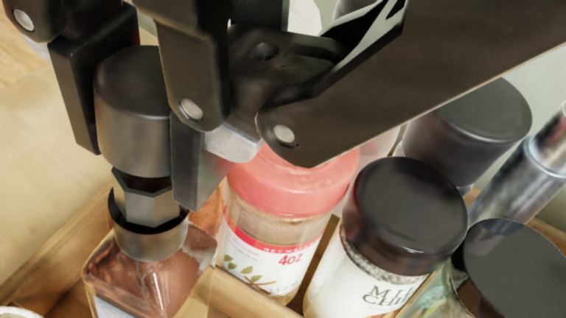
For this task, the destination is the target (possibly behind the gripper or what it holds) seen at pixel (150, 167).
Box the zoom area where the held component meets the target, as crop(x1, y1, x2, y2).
crop(10, 60, 240, 290)
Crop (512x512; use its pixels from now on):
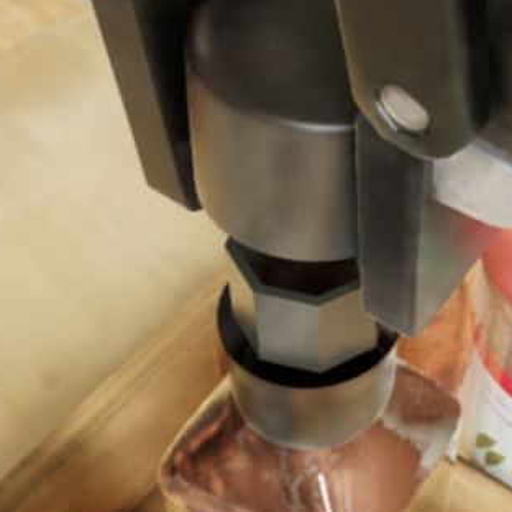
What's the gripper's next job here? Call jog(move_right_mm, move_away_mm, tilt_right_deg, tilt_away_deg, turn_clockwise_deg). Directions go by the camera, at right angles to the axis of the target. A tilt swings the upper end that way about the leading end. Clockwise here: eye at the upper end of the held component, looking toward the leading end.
jog(-0.5, 5.8, -4, -4, 0)
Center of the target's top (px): (312, 239)
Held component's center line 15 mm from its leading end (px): (320, 76)
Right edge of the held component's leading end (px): (427, 179)
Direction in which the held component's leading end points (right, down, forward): [-0.23, 0.68, 0.70]
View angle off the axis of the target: 38°
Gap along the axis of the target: 18.9 mm
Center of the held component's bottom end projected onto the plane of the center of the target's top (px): (317, 274)
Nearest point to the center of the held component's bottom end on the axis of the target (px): (308, 140)
